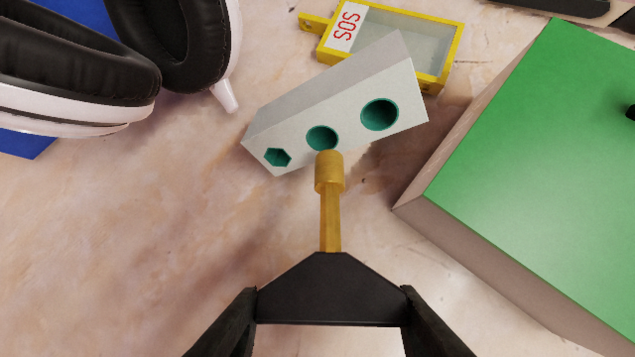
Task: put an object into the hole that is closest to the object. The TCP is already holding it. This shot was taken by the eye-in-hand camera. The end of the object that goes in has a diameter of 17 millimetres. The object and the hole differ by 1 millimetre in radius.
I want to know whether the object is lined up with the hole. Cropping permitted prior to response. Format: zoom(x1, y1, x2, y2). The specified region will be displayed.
zoom(250, 80, 430, 260)
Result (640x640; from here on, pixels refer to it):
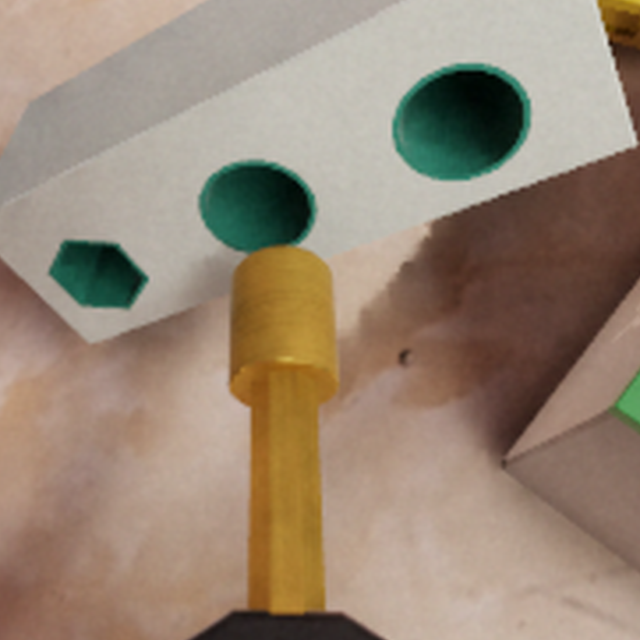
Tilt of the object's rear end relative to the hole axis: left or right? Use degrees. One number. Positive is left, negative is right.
-6
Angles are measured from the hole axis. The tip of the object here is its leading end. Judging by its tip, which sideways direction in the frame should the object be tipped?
Right
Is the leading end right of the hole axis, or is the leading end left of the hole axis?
Right
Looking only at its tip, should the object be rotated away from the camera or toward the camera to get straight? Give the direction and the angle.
Away from the camera, 10°
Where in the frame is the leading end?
(281, 272)
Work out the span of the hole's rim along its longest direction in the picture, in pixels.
107 px
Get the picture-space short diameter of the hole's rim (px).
84 px
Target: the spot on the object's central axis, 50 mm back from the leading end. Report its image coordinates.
(285, 572)
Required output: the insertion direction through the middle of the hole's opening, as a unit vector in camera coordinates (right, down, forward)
[0.11, -0.74, 0.66]
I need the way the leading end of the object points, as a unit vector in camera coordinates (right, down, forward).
[0.02, -0.86, 0.51]
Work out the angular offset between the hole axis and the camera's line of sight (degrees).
39°
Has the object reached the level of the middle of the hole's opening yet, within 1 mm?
No
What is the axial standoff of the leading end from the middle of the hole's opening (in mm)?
14.3 mm
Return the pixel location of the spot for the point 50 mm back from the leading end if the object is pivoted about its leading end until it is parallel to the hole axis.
(250, 543)
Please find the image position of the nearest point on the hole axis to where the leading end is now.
(248, 263)
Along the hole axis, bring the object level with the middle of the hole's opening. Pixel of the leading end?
(288, 217)
